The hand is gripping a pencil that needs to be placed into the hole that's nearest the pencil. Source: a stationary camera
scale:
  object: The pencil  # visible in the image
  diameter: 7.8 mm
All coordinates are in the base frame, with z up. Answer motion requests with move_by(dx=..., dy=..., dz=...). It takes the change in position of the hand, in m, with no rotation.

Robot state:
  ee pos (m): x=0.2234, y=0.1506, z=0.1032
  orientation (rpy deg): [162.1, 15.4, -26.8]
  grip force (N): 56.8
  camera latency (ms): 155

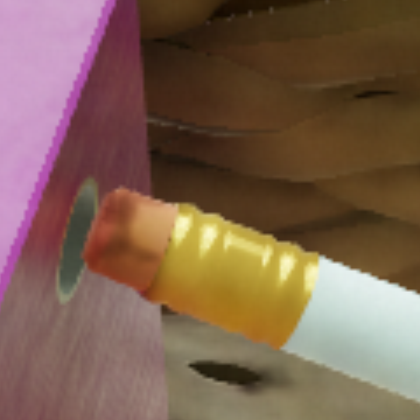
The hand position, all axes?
x=0.2234, y=0.1506, z=0.1032
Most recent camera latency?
155 ms
